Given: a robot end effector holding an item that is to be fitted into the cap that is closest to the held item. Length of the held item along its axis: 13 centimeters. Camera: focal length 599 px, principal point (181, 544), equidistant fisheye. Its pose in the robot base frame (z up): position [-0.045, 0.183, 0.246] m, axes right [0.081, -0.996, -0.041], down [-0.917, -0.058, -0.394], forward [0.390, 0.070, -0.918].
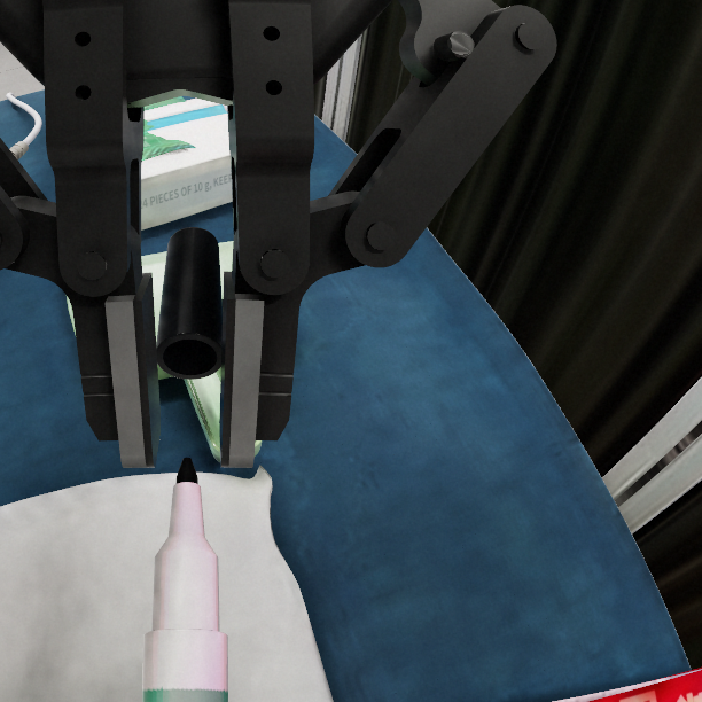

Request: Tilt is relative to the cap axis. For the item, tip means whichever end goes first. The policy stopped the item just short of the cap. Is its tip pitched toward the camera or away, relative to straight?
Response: Its tip is pitched toward the camera.
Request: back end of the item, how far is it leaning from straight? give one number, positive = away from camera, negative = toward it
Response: +7°
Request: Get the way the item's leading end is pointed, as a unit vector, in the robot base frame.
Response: [0.99, 0.07, 0.10]
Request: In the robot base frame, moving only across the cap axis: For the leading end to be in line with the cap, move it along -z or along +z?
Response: -z
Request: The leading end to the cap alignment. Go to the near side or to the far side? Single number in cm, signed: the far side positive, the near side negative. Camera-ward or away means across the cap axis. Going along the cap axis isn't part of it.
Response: 0.52
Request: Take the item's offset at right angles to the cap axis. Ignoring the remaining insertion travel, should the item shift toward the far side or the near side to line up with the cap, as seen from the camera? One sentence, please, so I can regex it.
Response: It should shift toward the far side.
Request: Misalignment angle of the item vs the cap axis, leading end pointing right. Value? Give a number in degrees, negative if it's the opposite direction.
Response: -1
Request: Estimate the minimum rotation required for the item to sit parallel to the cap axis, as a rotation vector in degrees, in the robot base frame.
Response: [0, 7, -1]
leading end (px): (187, 459)
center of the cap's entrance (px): (189, 357)
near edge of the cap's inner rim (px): (190, 339)
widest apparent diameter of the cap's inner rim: 54 px
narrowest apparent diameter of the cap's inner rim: 36 px
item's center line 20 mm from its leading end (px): (186, 558)
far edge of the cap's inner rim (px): (189, 375)
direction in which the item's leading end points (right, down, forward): [0.01, -0.95, 0.30]
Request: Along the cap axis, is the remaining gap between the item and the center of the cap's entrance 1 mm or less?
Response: no
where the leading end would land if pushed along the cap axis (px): (190, 342)
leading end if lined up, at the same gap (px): (186, 472)
